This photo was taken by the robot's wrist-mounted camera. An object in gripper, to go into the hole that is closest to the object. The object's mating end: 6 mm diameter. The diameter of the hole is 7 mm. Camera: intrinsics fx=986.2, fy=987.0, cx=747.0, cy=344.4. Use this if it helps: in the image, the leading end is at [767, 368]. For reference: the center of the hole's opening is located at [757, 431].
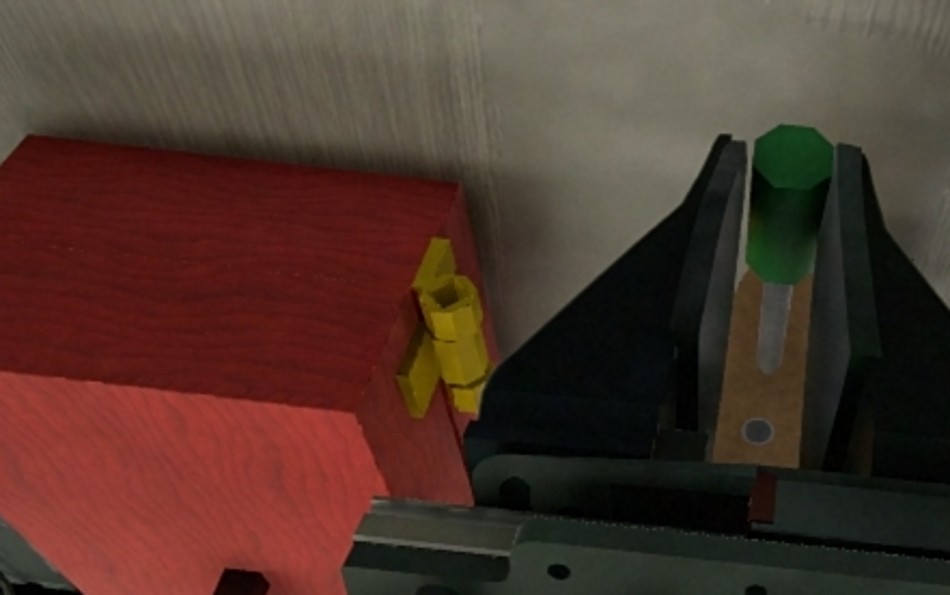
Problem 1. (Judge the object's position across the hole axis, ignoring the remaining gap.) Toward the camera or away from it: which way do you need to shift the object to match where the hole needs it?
Toward
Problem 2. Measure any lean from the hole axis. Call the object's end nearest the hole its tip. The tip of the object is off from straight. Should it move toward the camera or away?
toward
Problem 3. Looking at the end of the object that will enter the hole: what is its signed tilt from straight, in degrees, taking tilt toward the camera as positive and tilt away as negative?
-10°
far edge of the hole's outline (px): [759, 419]
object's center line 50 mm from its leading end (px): [782, 249]
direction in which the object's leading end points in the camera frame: [-0.04, 0.48, 0.87]
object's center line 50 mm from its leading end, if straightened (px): [787, 215]
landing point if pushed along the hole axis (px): [762, 409]
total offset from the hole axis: 7 mm
